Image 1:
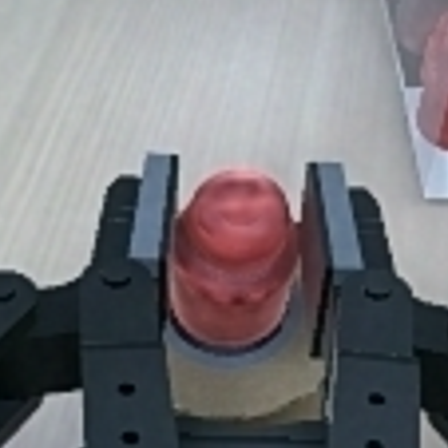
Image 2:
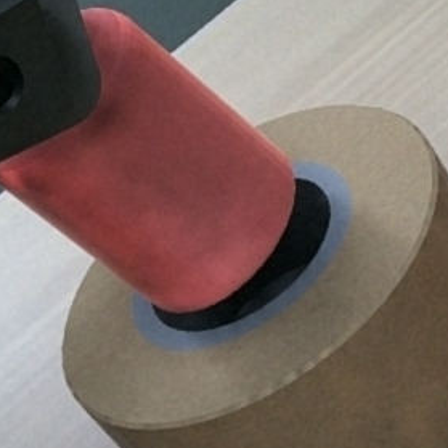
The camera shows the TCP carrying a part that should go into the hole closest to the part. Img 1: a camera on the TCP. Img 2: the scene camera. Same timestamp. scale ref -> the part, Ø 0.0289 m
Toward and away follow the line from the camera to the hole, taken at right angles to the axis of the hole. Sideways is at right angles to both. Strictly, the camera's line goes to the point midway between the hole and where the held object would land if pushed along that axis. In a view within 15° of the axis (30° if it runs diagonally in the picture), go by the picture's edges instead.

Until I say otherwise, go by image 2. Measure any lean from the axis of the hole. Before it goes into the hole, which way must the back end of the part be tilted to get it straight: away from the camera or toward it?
The back end must be tilted 4.2° away from the camera.
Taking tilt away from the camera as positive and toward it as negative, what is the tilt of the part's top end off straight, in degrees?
-4.2°
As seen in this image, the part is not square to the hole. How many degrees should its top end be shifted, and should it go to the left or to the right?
11.1 degrees, to the right
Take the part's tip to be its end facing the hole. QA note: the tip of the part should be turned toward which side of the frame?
Left
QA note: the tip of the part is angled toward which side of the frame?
Right
